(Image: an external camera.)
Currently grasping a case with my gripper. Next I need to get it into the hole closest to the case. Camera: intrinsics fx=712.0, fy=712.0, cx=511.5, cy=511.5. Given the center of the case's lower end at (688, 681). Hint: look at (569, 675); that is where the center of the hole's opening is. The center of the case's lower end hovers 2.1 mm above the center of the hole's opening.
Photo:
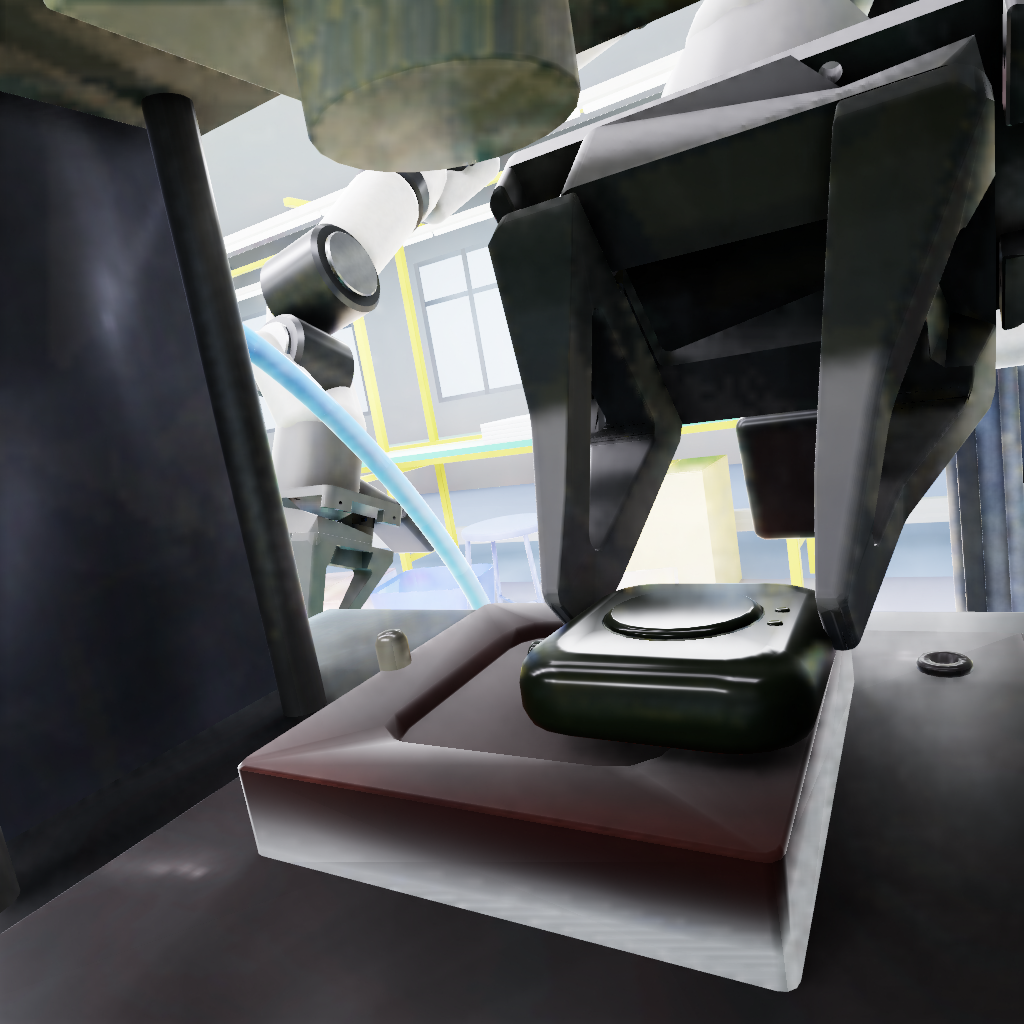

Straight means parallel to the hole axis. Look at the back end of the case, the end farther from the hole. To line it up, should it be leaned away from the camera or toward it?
Toward it
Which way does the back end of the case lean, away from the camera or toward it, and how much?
Away from the camera, 2 degrees.
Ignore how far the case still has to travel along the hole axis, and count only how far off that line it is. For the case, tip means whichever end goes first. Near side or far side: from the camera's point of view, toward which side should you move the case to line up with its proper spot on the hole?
Far side
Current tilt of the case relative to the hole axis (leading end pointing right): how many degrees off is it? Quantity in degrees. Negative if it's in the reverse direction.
-2
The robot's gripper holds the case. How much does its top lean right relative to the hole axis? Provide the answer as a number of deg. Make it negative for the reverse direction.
2
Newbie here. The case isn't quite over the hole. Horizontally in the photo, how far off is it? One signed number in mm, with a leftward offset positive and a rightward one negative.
-18.2 mm
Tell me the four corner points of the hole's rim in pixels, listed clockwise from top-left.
(362, 736), (520, 620), (745, 623), (659, 773)
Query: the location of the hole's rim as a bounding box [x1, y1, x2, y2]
[362, 620, 745, 773]
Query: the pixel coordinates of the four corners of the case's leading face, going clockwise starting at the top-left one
(503, 734), (620, 630), (843, 638), (805, 771)
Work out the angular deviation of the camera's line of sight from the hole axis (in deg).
67
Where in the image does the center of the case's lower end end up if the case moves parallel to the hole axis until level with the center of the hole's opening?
(690, 694)
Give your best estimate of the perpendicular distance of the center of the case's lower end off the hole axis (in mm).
22.2
